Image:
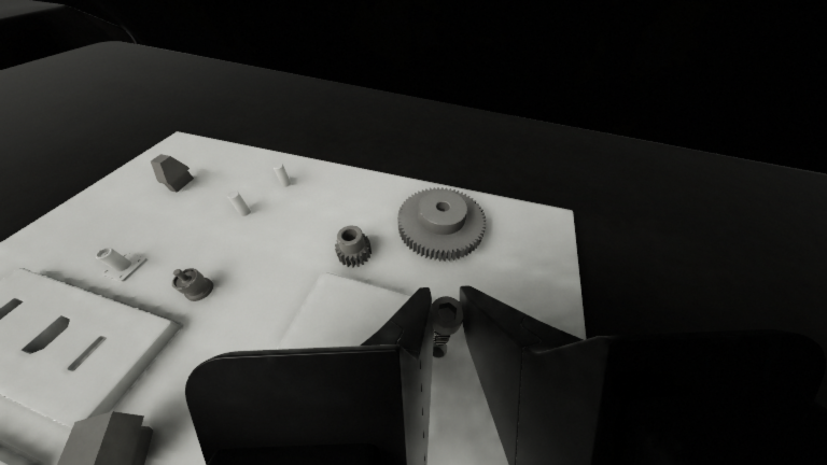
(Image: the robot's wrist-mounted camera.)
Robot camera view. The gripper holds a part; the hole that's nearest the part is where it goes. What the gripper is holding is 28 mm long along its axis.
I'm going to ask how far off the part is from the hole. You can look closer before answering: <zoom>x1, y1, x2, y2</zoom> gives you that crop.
<zoom>380, 280, 490, 390</zoom>
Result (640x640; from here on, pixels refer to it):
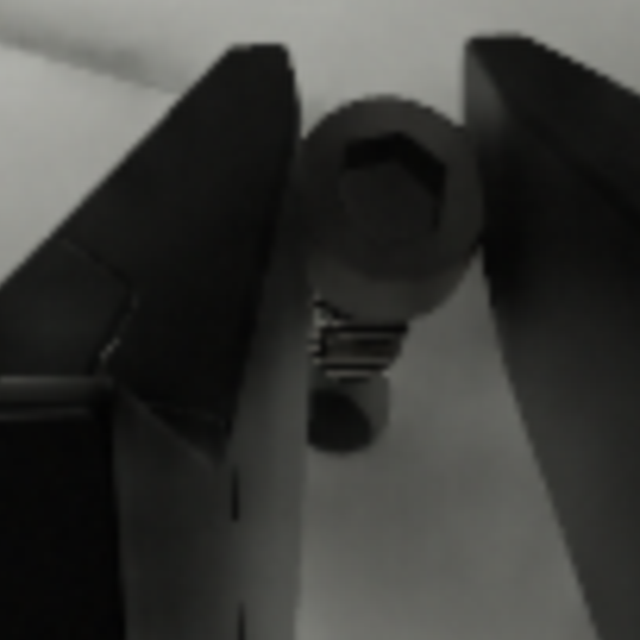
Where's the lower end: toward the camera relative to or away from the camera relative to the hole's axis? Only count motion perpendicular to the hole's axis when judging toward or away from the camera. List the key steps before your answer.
Lower end at (351, 327), hole at (337, 395)
Gap along the axis ≈ 12.3 mm
Pushed straight in, it lands at (339, 376)
Its miss has a component of 18.7 px away from the camera
Scale that way ≈ 12.12 px/mm
Offset = 18.7 / 12.12 = 1.5 mm
Final answer: Away
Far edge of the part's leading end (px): (364, 277)
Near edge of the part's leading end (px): (338, 379)
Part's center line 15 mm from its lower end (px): (370, 258)
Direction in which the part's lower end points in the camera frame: [-0.01, 0.63, 0.78]
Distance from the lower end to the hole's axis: 1.6 mm
